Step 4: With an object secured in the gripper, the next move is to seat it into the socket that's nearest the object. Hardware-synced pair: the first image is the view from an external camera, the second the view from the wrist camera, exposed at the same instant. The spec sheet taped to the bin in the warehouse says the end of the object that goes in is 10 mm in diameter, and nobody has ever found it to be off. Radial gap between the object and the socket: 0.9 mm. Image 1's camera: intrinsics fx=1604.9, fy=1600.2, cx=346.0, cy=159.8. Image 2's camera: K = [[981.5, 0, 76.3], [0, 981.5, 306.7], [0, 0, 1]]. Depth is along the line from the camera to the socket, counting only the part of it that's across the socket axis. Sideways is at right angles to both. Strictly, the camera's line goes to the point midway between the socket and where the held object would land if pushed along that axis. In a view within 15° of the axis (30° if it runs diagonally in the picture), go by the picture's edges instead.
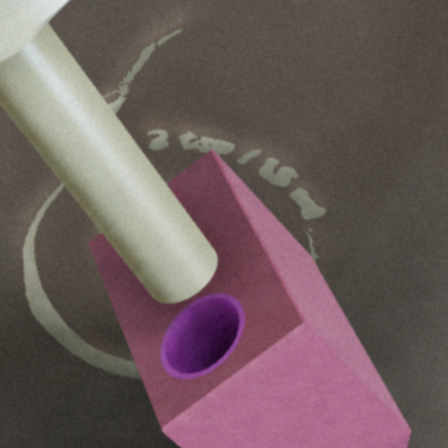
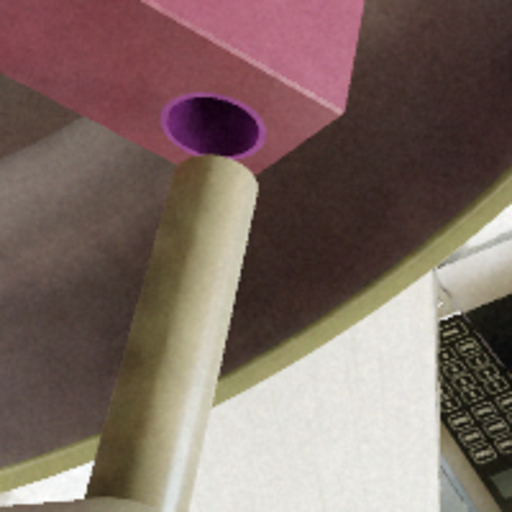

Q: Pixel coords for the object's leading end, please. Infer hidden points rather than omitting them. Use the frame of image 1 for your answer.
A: (183, 273)
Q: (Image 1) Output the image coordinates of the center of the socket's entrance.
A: (202, 335)
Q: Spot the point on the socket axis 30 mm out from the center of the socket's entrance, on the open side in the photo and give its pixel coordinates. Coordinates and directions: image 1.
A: (67, 208)
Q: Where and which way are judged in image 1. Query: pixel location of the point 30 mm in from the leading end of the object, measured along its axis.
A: (61, 113)
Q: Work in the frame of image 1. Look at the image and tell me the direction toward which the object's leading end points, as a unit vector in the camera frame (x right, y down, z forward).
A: [0.42, 0.68, 0.61]
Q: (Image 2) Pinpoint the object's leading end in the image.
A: (214, 184)
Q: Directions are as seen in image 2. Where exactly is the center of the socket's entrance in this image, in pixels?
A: (212, 128)
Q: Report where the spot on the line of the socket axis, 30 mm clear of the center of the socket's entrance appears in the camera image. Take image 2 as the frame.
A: (159, 339)
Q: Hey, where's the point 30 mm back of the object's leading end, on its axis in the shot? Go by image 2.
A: (160, 406)
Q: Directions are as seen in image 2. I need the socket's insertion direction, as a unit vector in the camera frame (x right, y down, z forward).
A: [0.26, -0.87, 0.42]
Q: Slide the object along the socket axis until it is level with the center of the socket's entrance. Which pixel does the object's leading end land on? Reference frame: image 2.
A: (232, 112)
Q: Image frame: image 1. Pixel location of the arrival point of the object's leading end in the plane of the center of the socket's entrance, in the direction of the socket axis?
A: (228, 316)
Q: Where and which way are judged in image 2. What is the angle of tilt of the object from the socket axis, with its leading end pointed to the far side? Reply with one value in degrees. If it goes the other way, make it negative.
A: 7
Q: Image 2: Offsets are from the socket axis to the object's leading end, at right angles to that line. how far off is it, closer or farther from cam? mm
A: closer, 4 mm
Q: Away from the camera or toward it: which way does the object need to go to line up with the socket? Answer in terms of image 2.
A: away
